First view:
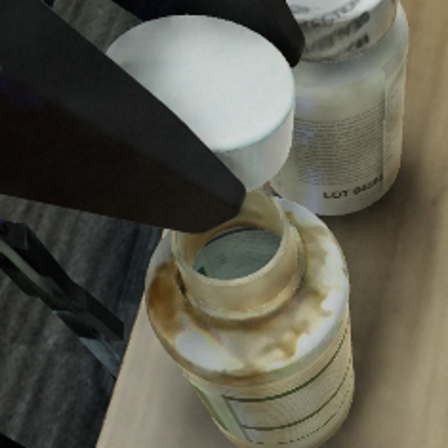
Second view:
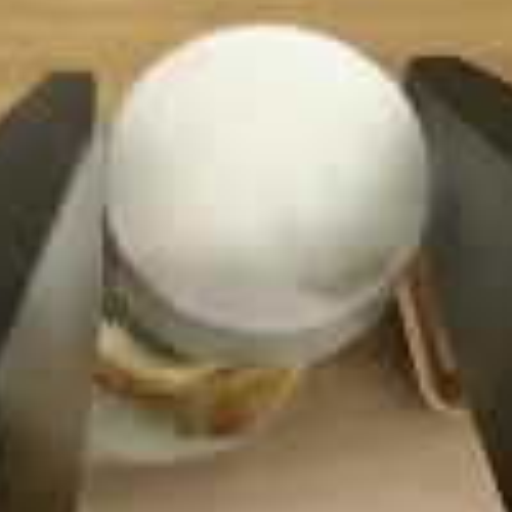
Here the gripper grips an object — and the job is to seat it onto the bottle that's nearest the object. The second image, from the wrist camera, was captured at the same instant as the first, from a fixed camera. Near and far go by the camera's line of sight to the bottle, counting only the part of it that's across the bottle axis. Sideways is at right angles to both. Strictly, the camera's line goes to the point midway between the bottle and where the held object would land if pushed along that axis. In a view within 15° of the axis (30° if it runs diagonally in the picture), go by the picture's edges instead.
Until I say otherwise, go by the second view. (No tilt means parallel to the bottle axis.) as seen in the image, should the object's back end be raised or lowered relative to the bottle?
it should be lowered.
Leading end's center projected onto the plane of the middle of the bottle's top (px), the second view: x=188, y=268
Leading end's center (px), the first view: x=199, y=130
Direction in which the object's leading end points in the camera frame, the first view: [-0.21, 0.54, 0.81]
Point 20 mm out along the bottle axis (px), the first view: x=209, y=170
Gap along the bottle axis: 30 mm
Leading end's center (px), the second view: x=257, y=216
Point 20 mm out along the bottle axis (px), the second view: x=232, y=240
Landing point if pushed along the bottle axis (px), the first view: x=232, y=230
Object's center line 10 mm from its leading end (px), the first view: x=199, y=80
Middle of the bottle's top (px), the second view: x=190, y=271
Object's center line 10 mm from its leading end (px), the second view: x=266, y=174

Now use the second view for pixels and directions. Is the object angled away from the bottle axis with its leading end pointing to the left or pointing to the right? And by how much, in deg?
9.8° right
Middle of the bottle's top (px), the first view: x=230, y=231
